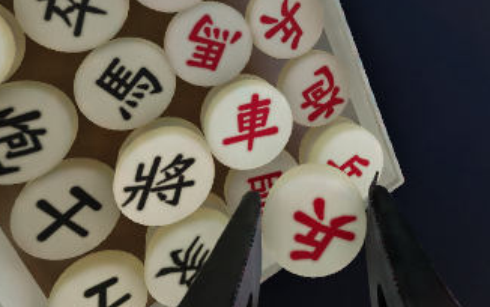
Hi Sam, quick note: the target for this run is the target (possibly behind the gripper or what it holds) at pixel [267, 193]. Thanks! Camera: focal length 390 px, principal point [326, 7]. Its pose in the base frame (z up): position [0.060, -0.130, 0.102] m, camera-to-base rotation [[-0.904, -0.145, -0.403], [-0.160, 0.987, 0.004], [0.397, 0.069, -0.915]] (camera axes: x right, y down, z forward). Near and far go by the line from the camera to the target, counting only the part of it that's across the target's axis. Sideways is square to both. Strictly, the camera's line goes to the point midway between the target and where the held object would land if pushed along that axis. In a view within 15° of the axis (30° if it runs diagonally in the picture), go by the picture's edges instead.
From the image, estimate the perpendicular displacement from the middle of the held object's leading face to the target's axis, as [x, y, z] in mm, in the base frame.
[3.3, 10.7, 0.0]

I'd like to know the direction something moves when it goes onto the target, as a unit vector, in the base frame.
[0.00, 0.00, -1.00]

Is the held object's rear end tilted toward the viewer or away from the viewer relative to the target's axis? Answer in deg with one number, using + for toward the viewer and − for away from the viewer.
13

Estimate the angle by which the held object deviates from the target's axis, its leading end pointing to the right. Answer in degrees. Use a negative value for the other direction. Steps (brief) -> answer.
Leading end at [314, 208]
10 mm back along its center line: [313, 231]
If it were straight, that would be at [329, 230]
The difference has a component of 13.7 px to the left
At about 4.3 px/mm, that's 13.7 / 4.3 = 3.2 mm
Its rear end leans asin(3.2 / 10) = 19° that way, so its leading end points to the right
=> 19

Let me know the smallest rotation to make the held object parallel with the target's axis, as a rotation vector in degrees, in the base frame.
[2, -22, 0]

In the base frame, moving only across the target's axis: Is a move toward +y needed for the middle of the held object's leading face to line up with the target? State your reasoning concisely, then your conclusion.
Move to the right ≈ -9.1 mm, along [-0.79, -0.61, 0.00]
Move away from the viewer ≈ 6.5 mm, along [-0.61, 0.79, 0.00]
y: -9.1 × -0.61 + 6.5 × 0.79 = 10.7 mm
=> yes

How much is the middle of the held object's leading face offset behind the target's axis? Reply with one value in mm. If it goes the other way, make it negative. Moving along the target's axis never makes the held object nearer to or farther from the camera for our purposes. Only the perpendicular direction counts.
-6.5

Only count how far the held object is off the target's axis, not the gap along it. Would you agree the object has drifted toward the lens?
Yes

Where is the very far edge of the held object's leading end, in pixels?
[335, 251]

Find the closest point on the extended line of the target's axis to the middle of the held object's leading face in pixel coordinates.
[296, 248]

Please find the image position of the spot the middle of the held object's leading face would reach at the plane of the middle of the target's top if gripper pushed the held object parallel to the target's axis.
[282, 161]
